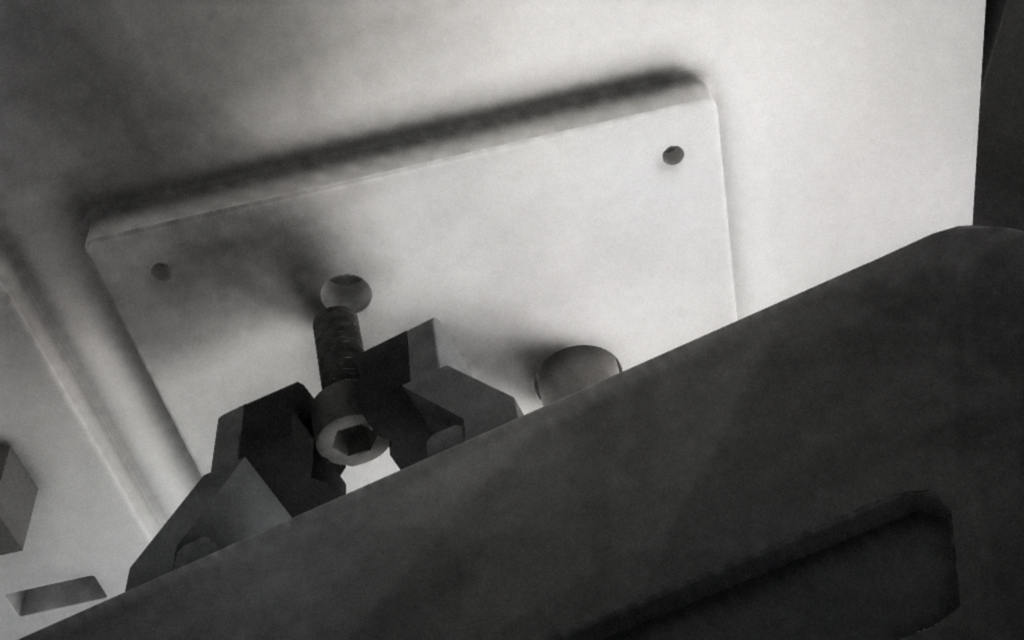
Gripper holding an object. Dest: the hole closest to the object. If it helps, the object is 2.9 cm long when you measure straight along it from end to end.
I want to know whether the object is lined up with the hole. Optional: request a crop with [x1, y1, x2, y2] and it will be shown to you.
[210, 200, 450, 440]
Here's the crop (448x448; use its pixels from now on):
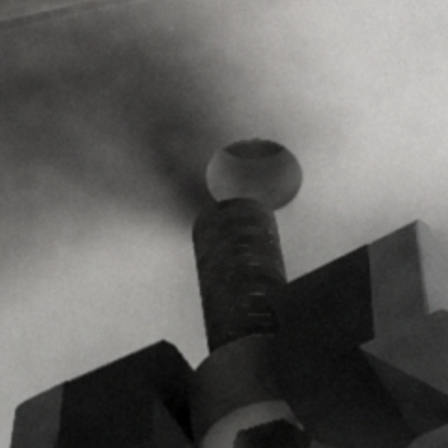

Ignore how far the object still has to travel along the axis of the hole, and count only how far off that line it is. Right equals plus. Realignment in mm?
2.0 mm

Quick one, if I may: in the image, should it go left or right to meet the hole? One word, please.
right

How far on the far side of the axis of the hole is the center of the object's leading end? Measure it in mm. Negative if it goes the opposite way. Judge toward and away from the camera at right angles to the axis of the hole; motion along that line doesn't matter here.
3.8

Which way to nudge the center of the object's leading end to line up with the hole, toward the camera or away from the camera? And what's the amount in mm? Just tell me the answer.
toward, 3.8 mm

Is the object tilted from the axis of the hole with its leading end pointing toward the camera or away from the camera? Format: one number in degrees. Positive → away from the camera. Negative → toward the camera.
-5

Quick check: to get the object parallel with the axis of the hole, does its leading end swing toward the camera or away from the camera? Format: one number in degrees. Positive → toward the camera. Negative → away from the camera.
-5

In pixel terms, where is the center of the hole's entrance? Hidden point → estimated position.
(254, 177)

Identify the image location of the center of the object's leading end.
(234, 227)

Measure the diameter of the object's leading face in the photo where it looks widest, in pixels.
86 px

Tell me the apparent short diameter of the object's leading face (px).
61 px

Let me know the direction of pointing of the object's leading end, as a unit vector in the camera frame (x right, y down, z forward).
[-0.21, -0.68, 0.70]

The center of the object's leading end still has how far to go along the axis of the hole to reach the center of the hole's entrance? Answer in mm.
2.8 mm

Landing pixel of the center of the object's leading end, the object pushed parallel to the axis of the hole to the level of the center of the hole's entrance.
(234, 209)

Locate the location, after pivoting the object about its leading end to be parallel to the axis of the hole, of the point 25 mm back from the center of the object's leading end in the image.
(235, 404)

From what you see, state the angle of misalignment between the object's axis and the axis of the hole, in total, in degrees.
8 degrees

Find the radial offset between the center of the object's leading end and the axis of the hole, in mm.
4.3 mm
